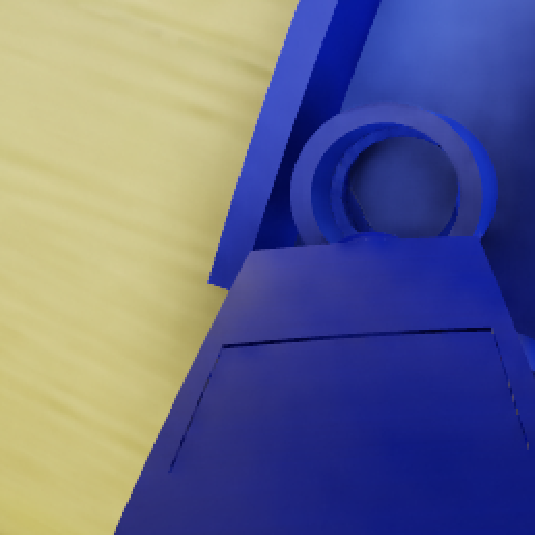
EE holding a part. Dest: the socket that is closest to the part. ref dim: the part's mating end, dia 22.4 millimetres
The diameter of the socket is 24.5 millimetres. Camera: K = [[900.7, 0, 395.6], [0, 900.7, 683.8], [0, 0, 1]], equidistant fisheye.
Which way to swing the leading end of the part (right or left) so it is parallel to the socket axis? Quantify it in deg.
11.9° right

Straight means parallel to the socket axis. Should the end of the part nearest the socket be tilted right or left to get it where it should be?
right

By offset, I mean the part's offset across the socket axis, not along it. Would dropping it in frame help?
No

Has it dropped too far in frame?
Yes

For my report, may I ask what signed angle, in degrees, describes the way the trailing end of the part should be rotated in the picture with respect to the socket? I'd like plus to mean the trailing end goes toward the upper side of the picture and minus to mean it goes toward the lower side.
+8.6°

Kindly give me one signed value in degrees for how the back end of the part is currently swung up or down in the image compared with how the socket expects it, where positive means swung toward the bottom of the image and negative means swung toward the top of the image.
+8.6°
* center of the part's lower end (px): (372, 290)
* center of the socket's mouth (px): (384, 195)
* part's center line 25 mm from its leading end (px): (370, 343)
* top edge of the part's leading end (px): (371, 229)
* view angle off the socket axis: 12.3°

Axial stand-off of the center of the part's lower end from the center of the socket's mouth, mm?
Unclear from nearly end-on: probably 0 to 9 mm. A side view would help.
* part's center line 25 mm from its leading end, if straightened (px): (331, 317)
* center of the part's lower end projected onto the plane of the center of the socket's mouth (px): (379, 286)
